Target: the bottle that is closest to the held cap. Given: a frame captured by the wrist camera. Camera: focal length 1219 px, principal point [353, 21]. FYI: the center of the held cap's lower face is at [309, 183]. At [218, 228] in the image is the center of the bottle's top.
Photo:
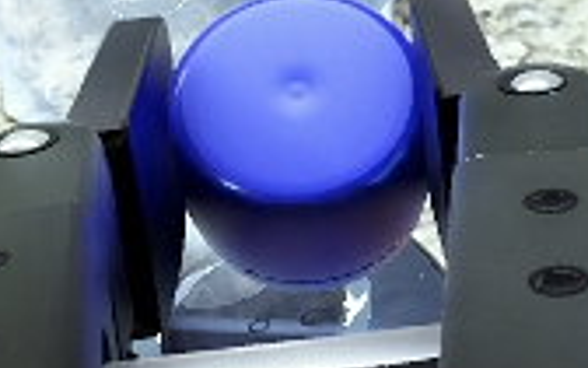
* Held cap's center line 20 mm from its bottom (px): [298, 99]
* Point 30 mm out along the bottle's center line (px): [151, 69]
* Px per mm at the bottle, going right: 8.0
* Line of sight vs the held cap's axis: 27 degrees
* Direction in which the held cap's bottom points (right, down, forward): [0.03, 0.57, 0.82]
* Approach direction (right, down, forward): [0.17, 0.70, 0.70]
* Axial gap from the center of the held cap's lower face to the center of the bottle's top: 5.3 mm
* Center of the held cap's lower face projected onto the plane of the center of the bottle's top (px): [317, 208]
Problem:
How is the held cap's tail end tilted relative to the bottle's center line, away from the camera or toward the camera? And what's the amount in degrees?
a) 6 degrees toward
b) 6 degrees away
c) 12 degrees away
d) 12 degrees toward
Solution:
d
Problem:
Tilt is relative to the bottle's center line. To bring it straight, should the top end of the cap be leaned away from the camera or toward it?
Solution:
Lean it 12 degrees away from the camera.
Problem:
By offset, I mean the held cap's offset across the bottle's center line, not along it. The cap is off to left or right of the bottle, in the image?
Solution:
Right
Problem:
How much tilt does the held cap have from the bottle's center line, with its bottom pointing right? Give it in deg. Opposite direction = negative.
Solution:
-4
